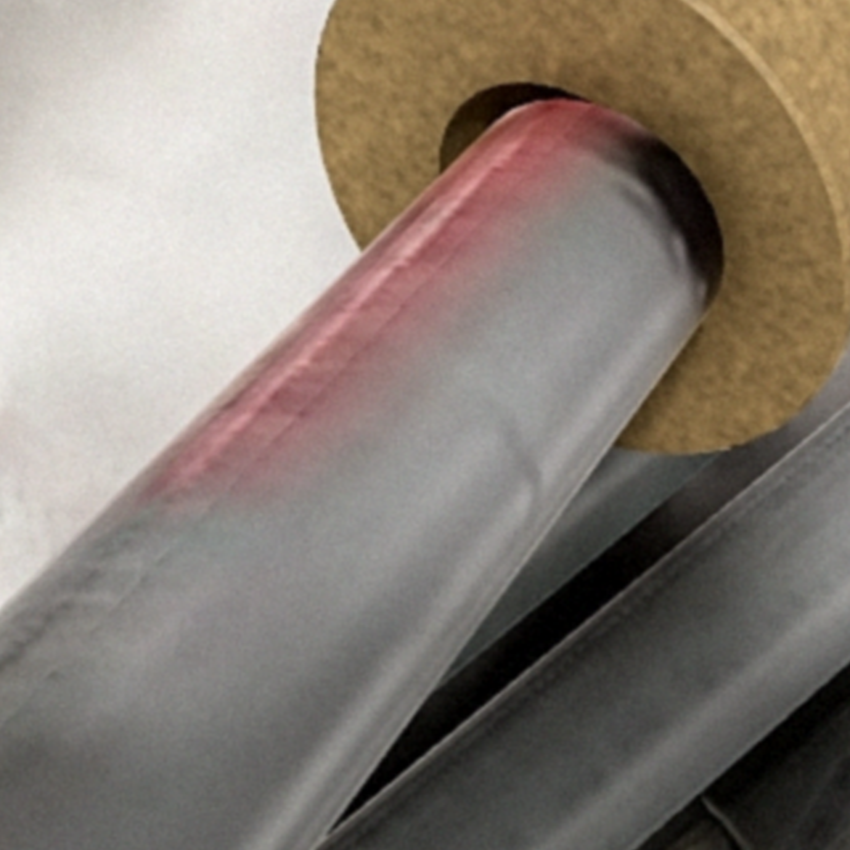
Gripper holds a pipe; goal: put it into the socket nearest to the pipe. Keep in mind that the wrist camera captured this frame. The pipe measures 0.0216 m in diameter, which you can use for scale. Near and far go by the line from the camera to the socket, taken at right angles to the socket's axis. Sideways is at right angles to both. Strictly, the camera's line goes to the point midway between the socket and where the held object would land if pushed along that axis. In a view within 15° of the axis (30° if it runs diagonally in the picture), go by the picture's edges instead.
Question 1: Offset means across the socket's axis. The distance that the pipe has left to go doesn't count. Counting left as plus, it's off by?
-2 mm
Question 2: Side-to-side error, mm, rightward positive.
2 mm
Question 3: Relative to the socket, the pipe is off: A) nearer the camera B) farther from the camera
A
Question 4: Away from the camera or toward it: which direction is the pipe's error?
Toward the camera.
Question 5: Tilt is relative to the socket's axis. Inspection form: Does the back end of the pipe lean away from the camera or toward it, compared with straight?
The back end leans 3.7° toward the camera.
